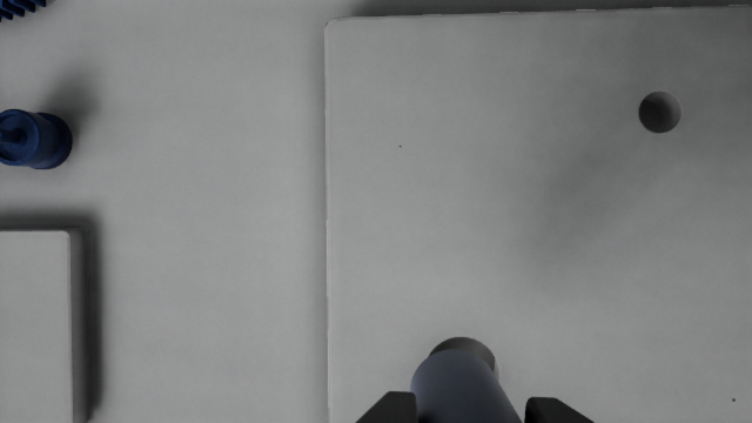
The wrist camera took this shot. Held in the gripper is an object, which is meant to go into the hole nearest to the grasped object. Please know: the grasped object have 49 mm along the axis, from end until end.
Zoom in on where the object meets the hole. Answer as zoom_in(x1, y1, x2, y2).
zoom_in(360, 233, 550, 423)
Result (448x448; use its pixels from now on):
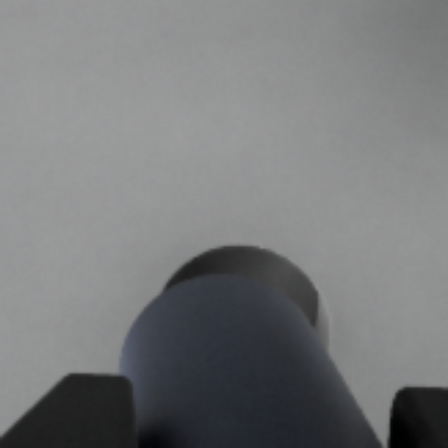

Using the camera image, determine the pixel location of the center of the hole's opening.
[241, 332]

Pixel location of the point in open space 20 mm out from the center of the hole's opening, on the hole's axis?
[247, 388]

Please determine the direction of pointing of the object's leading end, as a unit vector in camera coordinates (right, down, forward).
[0.02, 0.00, 1.00]

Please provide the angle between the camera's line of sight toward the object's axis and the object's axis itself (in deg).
14 deg

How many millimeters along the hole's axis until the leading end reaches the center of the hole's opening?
Can't tell exactly from nearly end-on: probably 22 to 41 mm. A side view would help.

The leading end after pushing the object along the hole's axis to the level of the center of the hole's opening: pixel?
[215, 283]

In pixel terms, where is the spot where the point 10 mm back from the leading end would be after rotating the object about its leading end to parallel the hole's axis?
[224, 412]

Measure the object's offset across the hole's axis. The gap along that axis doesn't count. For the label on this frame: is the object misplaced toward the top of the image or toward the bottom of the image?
Top

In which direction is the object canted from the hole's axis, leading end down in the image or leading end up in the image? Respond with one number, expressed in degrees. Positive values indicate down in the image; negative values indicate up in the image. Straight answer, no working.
1

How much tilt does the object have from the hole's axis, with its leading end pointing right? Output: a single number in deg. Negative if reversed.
-4

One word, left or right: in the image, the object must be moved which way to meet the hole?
right

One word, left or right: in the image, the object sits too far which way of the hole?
left
